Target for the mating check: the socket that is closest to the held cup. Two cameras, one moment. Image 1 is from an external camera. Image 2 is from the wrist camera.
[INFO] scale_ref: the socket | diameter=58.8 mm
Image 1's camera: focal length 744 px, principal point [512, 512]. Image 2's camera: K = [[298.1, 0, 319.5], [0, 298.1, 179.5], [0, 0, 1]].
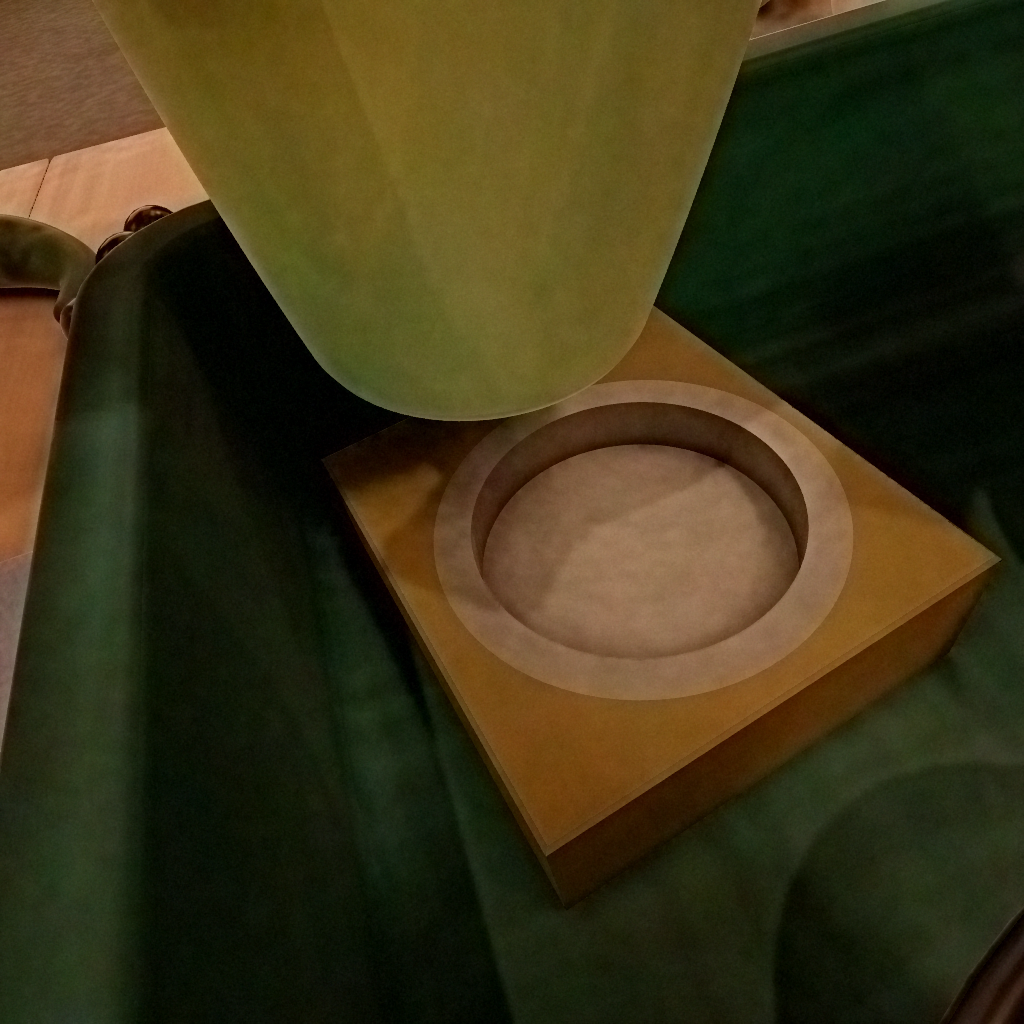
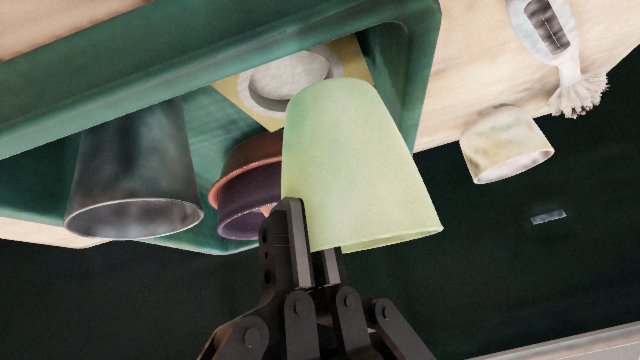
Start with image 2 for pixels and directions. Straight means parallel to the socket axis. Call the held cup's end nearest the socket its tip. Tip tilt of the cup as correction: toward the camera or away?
As correction, the tip should be tilted 5° away from the camera.
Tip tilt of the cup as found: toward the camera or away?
As found, the tip is tilted 5° toward the camera.
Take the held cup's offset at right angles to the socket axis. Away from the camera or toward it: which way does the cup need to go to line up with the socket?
away
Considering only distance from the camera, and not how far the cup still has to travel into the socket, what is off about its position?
It is too close to the camera
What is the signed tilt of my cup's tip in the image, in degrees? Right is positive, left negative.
4°
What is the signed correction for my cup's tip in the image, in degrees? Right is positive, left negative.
-4°
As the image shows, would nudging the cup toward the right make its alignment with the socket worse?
Yes
